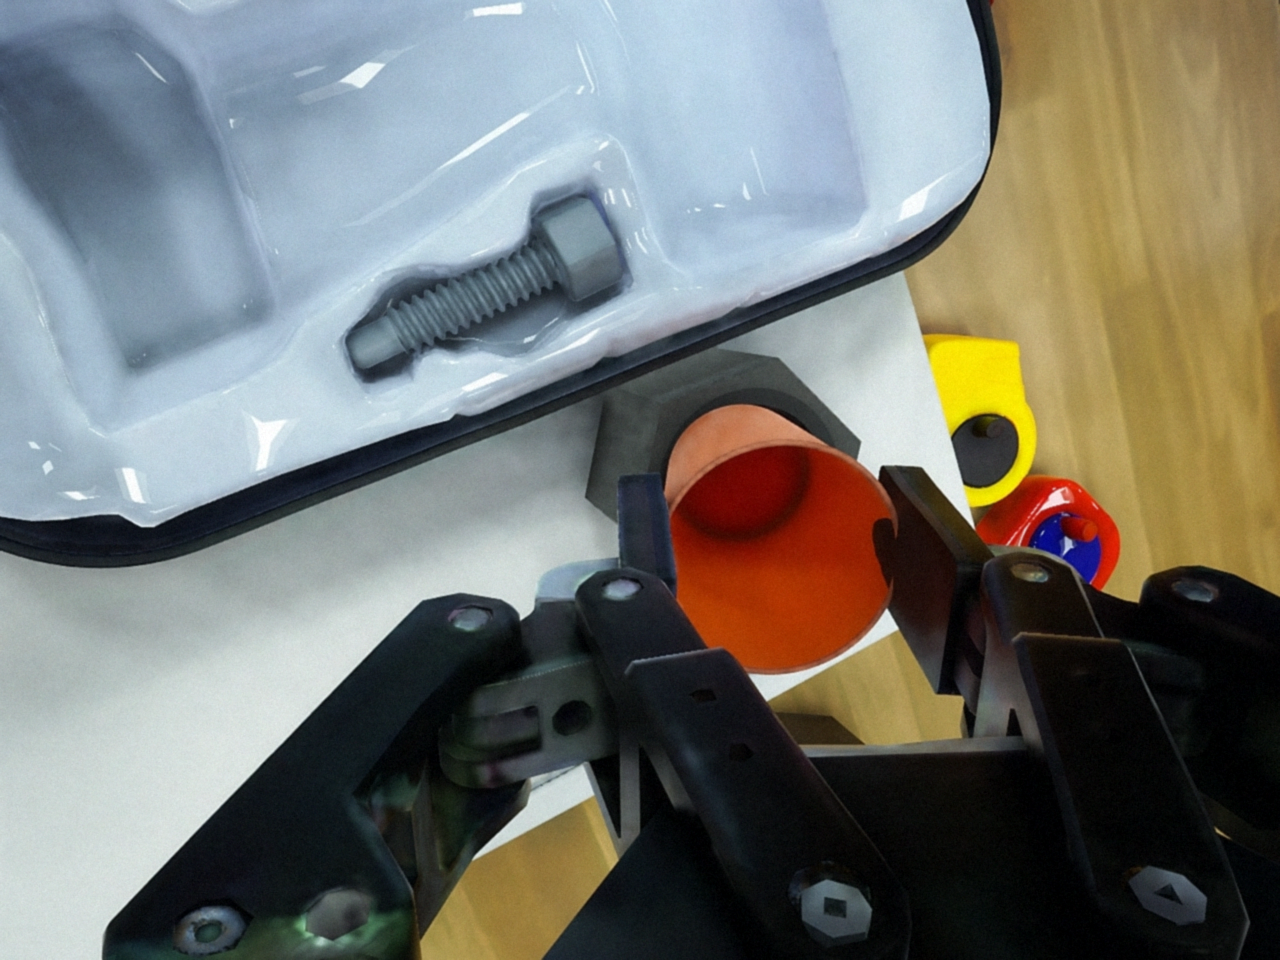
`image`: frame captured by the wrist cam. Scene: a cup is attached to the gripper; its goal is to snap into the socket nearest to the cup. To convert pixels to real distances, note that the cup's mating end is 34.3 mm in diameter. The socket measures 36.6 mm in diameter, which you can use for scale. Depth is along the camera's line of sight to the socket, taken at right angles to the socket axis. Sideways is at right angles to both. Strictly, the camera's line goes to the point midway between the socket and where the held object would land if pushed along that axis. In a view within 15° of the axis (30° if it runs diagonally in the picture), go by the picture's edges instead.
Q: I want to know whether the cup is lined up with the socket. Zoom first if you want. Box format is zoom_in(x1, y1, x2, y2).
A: zoom_in(470, 160, 1020, 710)
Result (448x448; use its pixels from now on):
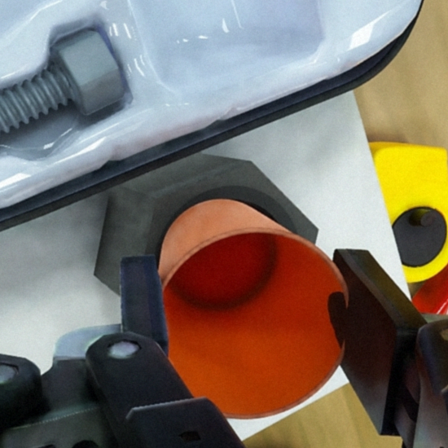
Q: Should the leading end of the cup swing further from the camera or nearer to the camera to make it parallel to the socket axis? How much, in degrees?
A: nearer, 12°
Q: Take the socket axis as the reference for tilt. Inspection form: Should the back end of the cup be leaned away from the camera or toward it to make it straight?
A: The back end should be leaned 12° away from the camera.
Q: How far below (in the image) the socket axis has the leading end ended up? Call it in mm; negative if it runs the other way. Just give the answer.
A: -2
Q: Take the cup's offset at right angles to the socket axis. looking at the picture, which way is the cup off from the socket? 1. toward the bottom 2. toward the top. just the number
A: 2
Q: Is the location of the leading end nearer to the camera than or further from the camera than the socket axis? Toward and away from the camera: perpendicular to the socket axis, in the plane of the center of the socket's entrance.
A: nearer
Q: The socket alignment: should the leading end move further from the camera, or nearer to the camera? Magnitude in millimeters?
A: further, 8 mm
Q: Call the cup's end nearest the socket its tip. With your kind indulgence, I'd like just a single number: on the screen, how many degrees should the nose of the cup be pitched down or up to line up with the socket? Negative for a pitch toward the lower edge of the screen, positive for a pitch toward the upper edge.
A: -12°
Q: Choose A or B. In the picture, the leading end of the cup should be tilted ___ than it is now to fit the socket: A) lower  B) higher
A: A
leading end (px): (218, 254)
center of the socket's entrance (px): (228, 266)
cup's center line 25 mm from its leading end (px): (232, 284)
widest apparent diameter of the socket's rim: 135 px
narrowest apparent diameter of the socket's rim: 120 px
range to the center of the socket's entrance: 22.2 cm
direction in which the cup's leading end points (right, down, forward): [-0.04, -0.29, 0.96]
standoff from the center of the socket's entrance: 7 mm
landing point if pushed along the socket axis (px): (207, 250)
